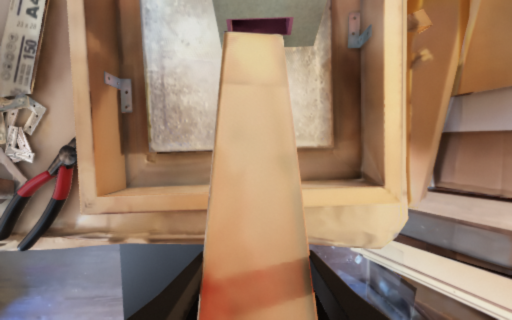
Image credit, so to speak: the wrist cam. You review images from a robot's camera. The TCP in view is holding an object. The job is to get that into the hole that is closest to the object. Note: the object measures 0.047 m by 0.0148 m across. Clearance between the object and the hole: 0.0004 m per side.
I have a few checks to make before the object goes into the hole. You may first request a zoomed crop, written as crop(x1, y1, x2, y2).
crop(100, 0, 400, 300)
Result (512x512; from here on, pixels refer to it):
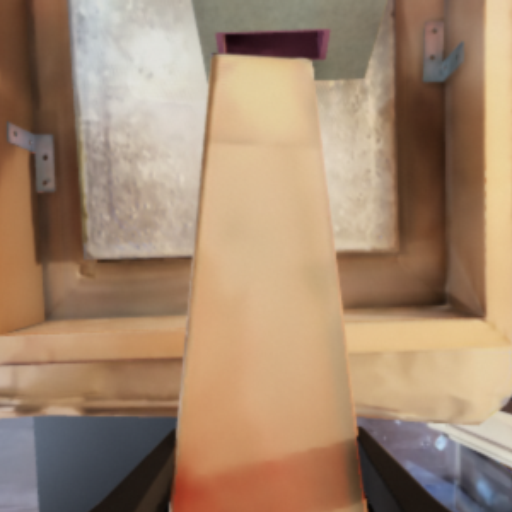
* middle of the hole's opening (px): [272, 46]
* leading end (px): [261, 70]
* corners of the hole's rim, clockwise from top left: [221, 34], [324, 30], [319, 58], [225, 61]
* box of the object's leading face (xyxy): [211, 51, 311, 87]
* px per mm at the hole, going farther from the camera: 1.8
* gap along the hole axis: 12 mm
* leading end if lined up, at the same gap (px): [274, 66]
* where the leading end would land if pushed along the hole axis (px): [260, 50]

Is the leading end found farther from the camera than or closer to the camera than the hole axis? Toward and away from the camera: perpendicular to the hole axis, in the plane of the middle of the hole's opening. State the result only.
farther

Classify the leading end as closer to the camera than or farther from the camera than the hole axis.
farther

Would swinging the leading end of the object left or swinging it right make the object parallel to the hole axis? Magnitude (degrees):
0°

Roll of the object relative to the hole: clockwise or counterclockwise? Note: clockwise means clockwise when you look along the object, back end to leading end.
clockwise

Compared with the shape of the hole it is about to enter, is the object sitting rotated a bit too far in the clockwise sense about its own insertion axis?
Yes

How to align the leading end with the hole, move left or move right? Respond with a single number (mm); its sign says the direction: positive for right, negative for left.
6

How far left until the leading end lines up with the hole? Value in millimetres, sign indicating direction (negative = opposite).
-6

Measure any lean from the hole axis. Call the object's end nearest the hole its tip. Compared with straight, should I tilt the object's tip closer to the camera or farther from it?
Closer to the camera.

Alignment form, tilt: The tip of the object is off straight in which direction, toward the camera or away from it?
The tip is off straight by 15° away from the camera.

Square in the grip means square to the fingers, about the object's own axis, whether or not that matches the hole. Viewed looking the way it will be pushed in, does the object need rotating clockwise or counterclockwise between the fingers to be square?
counterclockwise

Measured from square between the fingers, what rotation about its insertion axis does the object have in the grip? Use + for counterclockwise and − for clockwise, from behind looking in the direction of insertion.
-5°
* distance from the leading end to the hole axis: 6 mm
